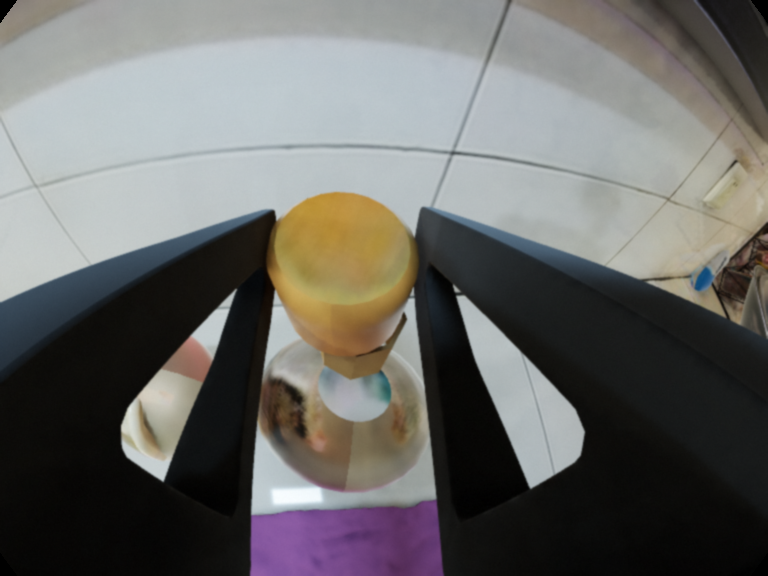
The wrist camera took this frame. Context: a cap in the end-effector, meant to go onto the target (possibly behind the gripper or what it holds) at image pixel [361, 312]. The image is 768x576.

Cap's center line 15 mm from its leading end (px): (346, 273)
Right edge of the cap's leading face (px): (402, 309)
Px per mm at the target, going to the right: 3.3
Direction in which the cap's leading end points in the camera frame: [-0.15, 0.44, 0.88]
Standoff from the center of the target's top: 7.6 mm
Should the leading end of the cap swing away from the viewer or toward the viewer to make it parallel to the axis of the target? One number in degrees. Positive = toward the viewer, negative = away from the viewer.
5
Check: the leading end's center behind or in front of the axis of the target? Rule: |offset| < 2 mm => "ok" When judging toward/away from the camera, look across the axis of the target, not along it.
ok
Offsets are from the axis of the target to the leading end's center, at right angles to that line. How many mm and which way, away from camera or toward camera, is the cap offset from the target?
0.7 mm toward the camera.
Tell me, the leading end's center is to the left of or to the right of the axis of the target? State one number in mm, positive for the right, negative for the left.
-5.9
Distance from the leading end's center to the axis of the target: 6.0 mm
